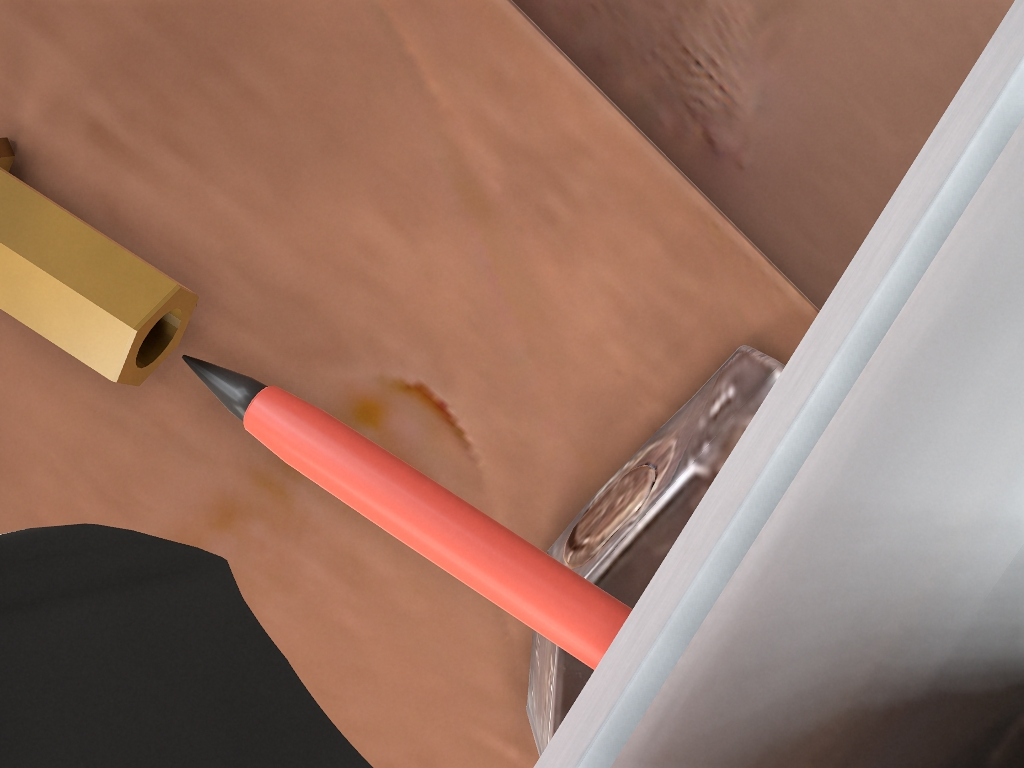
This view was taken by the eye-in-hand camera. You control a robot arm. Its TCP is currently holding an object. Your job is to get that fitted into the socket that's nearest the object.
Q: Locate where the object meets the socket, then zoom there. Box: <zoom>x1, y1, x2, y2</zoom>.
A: <zoom>80, 190, 360, 470</zoom>
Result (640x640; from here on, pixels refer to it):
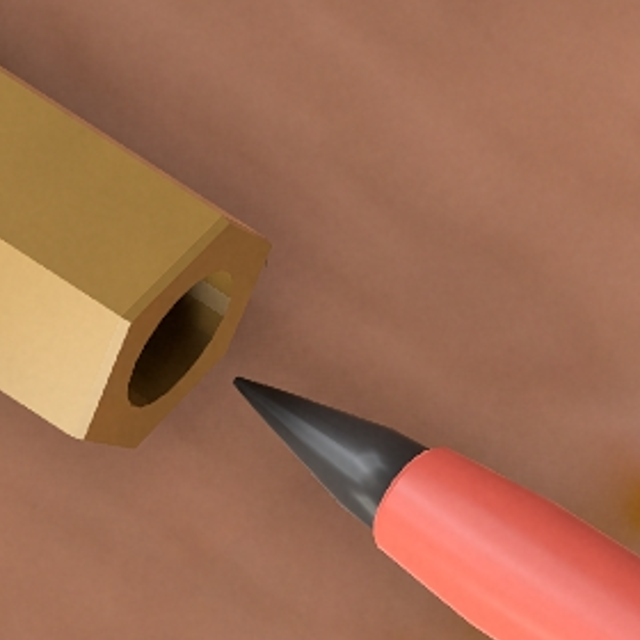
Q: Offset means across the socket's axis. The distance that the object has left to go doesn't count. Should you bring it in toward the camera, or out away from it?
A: In toward the camera
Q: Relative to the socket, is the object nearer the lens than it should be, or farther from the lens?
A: Farther
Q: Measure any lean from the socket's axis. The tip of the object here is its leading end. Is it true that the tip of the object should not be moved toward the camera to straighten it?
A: No
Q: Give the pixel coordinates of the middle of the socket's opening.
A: (180, 339)
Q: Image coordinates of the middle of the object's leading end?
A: (236, 380)
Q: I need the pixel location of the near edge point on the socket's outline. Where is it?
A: (157, 324)
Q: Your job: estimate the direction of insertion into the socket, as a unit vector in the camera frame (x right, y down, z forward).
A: [-0.84, -0.54, 0.02]
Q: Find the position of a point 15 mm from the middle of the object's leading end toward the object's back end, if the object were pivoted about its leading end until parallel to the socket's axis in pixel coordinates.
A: (437, 511)
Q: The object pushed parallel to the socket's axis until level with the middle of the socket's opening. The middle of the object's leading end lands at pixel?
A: (199, 356)
